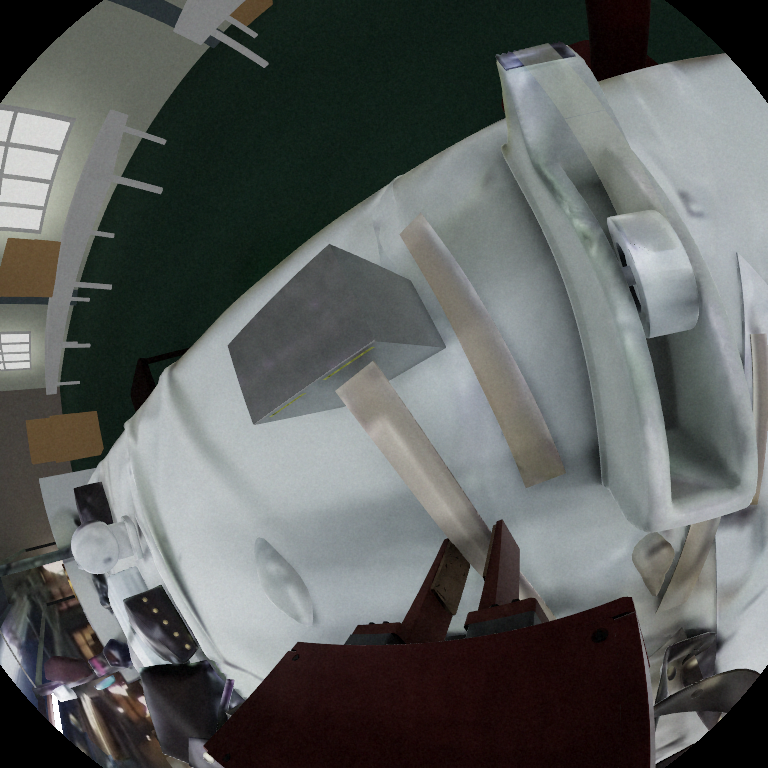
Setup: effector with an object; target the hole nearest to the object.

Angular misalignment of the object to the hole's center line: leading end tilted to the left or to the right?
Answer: left

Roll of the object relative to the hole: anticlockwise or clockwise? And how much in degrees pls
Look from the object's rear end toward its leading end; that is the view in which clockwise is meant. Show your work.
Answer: Across its leading end, its midline runs from (334, 388) to (373, 360)
Matched to the hole, that would run from (334, 388) to (372, 360)
So it's rolled about 2° clockwise
Answer: clockwise, 2 deg

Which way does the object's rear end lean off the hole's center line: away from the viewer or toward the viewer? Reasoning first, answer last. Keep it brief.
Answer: If it were straight, the object would be seen about 77° from end-on
It's seen about 91° from end-on
Its rear end leans 91 - 77 = 14° away from the viewer, so its leading end points toward the viewer
Answer: away
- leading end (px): (352, 375)
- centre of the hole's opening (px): (347, 364)
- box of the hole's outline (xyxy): [326, 350, 369, 377]
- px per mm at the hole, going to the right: 2.2
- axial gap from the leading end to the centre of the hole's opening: 5.6 mm
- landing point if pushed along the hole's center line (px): (347, 363)
